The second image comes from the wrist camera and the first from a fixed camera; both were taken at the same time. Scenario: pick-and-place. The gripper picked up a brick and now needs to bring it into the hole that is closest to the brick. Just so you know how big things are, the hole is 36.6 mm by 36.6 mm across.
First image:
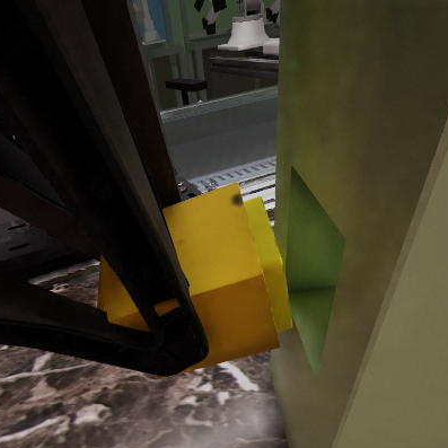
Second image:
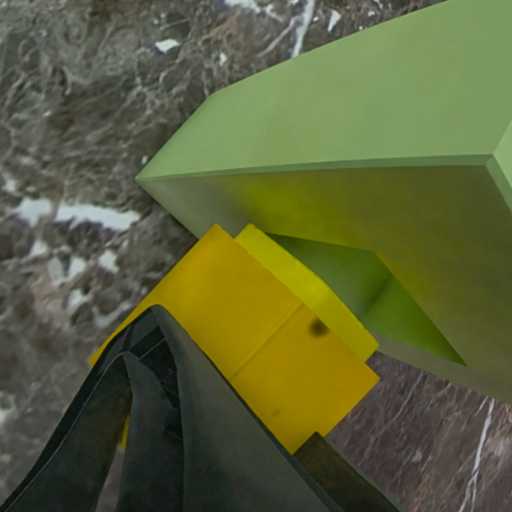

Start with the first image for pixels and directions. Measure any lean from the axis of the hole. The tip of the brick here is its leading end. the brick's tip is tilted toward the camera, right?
yes
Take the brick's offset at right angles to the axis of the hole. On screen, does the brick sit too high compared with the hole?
Yes
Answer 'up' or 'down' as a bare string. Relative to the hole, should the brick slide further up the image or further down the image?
down
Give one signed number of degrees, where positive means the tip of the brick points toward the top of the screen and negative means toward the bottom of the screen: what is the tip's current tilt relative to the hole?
9
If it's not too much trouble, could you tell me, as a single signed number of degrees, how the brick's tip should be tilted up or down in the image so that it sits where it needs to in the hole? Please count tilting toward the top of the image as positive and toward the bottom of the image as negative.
-9°
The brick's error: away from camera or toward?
Away from the camera.
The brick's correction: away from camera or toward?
Toward the camera.
